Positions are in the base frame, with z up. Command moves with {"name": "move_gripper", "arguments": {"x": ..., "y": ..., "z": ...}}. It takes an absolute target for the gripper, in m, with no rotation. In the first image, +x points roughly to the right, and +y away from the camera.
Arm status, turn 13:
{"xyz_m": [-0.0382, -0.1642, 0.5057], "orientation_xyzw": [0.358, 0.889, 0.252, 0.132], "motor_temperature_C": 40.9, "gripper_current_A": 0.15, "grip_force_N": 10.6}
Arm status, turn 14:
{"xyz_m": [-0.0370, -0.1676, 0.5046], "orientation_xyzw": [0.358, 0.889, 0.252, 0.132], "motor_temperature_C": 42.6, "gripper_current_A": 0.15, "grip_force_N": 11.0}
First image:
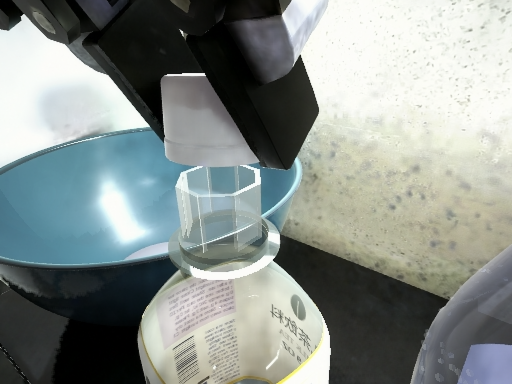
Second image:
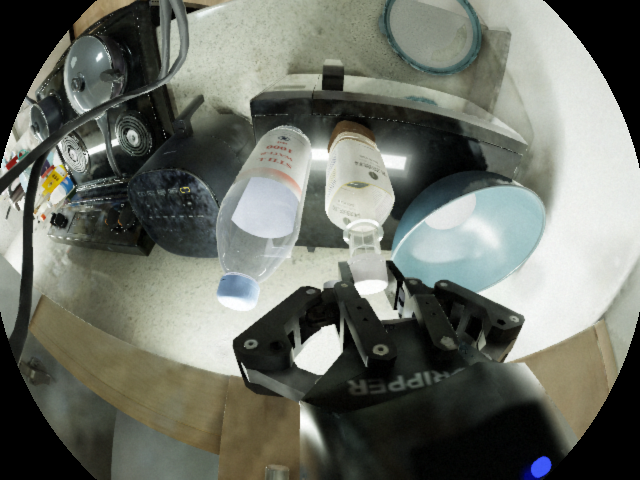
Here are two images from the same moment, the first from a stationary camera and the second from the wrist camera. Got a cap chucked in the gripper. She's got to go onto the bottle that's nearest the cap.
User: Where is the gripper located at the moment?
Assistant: [-0.0370, -0.1676, 0.5046]
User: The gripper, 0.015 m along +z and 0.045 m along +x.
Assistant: {"name": "move_gripper", "arguments": {"x": 0.0080, "y": -0.1676, "z": 0.5196}}
